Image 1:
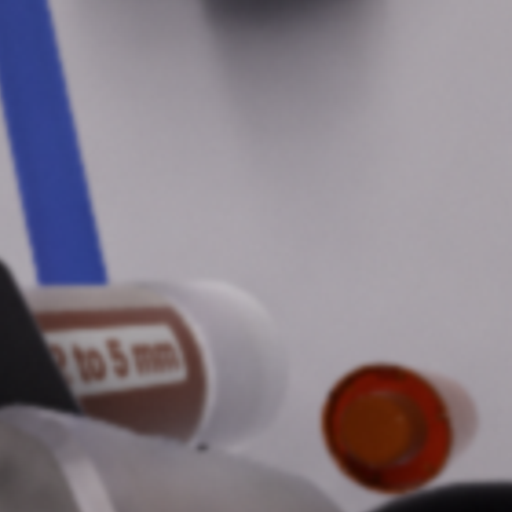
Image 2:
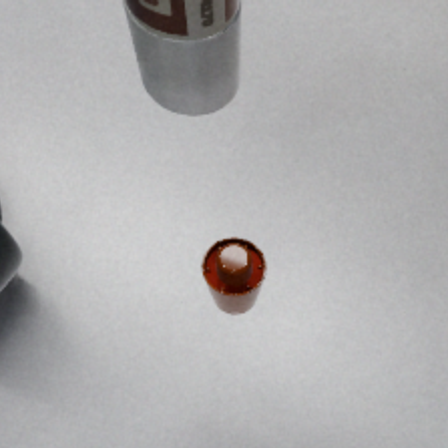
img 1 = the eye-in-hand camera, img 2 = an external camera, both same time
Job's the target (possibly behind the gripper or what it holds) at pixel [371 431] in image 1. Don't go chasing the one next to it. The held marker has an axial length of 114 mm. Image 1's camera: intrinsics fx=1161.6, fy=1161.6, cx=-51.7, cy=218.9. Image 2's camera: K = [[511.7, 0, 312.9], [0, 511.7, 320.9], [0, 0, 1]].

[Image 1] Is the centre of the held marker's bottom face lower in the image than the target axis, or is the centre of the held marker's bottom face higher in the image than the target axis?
Higher
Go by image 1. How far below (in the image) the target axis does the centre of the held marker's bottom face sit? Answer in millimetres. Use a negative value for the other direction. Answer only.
-10.5
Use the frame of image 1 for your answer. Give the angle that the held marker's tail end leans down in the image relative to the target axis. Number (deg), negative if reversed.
+1.2
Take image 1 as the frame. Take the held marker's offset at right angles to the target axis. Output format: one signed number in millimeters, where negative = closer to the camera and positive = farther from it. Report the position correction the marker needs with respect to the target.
4.7
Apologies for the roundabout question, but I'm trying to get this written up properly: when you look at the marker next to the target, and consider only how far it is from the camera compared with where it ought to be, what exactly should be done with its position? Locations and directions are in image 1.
Move it farther from the camera
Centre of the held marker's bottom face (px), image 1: (208, 366)
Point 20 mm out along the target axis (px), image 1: (319, 443)
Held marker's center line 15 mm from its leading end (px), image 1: (133, 376)
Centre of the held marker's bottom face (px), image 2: (192, 75)
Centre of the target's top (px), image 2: (234, 257)
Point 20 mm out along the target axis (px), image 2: (232, 222)
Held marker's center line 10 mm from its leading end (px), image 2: (186, 30)
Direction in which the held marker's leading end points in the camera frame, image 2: [-0.14, 0.29, 0.95]
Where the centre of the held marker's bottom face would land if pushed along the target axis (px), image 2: (210, 228)
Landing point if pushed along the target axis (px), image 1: (387, 352)
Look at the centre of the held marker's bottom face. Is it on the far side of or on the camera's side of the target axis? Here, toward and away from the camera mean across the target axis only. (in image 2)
Far side
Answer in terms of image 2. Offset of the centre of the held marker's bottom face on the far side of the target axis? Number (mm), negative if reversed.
+9.8
